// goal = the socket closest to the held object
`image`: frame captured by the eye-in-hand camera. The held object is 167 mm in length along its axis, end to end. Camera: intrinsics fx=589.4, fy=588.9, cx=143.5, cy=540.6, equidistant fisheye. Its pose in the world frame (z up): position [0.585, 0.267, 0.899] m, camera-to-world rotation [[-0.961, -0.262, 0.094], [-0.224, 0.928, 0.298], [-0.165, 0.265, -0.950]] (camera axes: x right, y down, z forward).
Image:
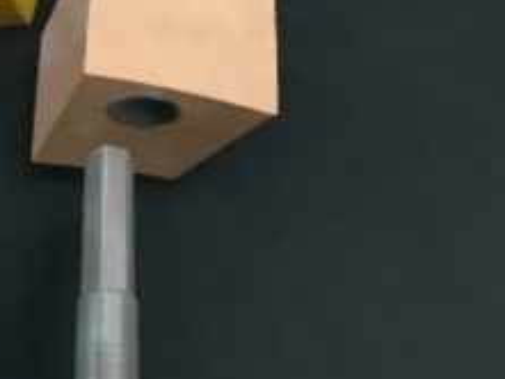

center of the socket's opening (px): [144, 112]
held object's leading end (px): [109, 157]
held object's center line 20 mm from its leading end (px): [108, 228]
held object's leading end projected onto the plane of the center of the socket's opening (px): [111, 112]
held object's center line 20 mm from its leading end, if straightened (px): [106, 238]
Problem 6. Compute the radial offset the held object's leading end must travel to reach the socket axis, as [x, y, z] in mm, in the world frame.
[-7.1, -1.4, -1.0]
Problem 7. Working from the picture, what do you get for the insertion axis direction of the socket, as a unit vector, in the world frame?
[0.19, -0.98, 0.00]
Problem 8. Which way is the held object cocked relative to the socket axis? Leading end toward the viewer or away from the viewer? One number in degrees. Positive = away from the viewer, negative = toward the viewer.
17.5
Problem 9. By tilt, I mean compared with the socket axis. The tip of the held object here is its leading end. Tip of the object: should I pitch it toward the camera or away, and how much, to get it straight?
Toward, 17.5°
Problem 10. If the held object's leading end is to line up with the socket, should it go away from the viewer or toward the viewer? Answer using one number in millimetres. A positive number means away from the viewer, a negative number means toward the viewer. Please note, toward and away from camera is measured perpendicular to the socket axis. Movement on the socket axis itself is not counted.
-0.5
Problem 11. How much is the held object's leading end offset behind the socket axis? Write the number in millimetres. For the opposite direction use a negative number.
0.5
